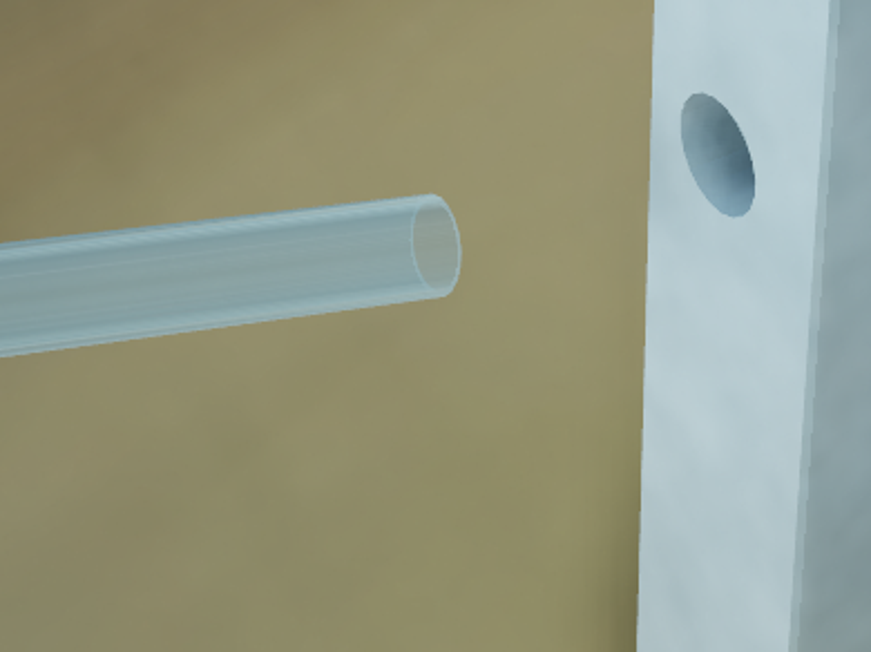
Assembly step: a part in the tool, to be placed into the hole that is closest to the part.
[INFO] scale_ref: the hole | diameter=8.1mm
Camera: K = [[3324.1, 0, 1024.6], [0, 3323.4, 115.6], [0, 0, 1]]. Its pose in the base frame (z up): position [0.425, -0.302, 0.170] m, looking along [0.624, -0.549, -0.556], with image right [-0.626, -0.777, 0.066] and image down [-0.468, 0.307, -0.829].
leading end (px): (435, 245)
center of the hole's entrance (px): (717, 155)
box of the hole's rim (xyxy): [680, 93, 755, 217]
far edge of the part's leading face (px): (411, 253)
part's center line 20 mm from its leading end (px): (114, 285)
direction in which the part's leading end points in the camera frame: [0.78, -0.09, 0.62]
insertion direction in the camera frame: [0.78, -0.31, 0.55]
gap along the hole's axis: 18.8 mm
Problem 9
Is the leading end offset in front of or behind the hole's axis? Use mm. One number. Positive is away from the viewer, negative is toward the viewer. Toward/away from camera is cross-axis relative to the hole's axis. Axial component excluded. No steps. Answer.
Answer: +1.8
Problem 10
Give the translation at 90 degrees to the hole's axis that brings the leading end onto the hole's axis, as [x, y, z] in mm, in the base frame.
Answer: [-2.0, 0.0, 0.5]
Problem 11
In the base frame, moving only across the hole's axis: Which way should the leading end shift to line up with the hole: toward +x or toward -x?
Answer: -x
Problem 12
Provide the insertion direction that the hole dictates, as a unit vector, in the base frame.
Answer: [0.00, -1.00, 0.00]
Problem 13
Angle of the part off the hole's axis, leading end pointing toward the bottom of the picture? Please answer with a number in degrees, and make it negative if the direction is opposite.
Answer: +12
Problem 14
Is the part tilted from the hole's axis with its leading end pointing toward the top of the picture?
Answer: no
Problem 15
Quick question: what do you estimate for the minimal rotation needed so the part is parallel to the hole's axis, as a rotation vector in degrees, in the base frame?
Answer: [-13, 0, 3]
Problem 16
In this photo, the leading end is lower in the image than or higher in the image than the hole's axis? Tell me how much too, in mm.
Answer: higher, 0.9 mm
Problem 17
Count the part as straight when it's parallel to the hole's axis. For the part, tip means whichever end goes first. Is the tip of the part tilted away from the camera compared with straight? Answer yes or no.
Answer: yes
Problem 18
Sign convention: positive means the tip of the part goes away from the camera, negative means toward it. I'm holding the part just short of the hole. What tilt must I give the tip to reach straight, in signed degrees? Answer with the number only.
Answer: -6
